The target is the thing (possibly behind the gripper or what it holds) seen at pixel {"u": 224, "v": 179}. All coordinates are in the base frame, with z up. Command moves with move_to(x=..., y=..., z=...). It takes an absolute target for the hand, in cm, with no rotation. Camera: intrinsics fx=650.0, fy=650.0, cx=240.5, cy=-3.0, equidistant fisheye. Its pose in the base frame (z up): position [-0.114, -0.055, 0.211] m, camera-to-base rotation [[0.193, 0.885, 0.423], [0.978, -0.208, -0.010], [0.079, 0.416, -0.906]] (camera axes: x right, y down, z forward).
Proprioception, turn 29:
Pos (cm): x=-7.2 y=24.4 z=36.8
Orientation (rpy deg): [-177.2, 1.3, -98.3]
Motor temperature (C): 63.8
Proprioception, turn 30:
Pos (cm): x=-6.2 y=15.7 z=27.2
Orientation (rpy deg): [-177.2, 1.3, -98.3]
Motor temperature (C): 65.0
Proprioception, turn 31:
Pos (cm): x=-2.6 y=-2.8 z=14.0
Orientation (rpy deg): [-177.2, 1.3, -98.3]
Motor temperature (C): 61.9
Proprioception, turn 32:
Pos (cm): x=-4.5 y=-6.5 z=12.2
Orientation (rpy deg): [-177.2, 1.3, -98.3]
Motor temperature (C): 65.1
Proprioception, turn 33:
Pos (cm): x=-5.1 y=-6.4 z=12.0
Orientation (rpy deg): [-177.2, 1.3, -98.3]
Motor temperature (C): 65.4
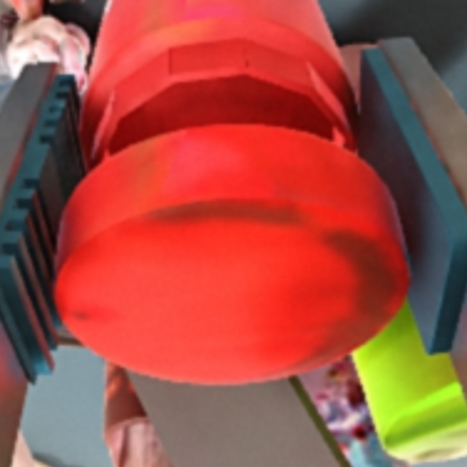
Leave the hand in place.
move_to(x=-5.1, y=-6.4, z=12.0)
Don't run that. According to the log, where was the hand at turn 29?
x=-7.2 y=24.4 z=36.8
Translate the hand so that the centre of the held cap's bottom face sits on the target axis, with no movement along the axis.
move_to(x=-5.3, y=-6.4, z=12.0)
